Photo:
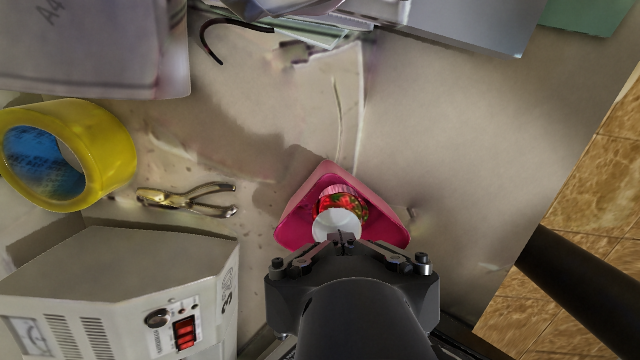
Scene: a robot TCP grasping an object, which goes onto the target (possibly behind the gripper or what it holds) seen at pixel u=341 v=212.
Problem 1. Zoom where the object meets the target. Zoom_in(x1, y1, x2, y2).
zoom_in(300, 170, 400, 270)
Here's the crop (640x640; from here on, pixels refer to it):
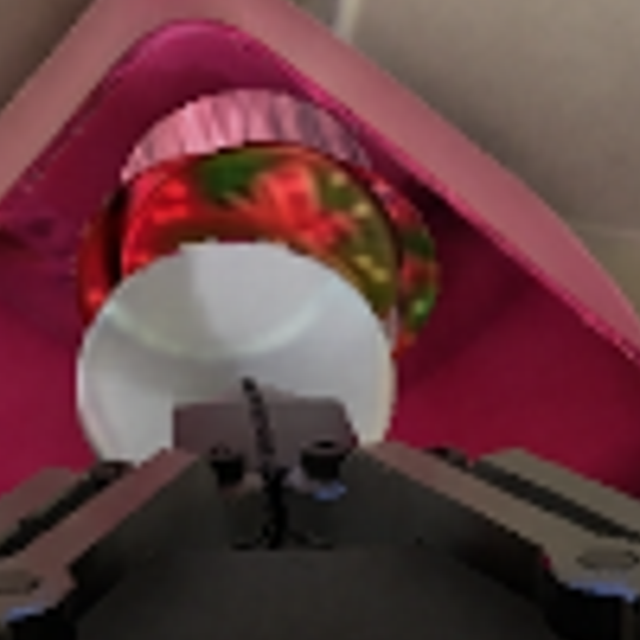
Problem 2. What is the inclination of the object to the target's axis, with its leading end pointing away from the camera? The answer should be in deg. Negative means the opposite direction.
7.9
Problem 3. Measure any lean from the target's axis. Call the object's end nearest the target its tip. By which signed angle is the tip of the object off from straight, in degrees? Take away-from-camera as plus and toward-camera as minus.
+7.9°
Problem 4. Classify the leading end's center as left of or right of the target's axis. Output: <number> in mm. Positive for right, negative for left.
-8
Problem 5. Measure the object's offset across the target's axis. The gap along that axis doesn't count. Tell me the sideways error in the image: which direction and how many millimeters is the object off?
Left, 8 mm
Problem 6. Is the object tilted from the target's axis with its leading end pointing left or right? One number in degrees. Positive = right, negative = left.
0.5
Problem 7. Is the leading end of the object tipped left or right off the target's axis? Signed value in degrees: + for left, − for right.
-0.5
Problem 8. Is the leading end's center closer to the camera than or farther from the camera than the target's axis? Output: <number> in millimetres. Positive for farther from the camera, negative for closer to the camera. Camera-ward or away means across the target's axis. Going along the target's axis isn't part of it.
2
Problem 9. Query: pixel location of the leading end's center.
(234, 385)
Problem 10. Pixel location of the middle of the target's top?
(262, 274)
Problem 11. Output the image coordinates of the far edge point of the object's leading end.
(257, 522)
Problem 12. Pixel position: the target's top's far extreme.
(281, 391)
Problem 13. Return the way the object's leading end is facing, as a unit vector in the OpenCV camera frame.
[0.02, -0.25, 0.97]
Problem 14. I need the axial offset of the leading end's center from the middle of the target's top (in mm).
30 mm
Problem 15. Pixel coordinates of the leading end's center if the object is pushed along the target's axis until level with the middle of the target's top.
(221, 289)
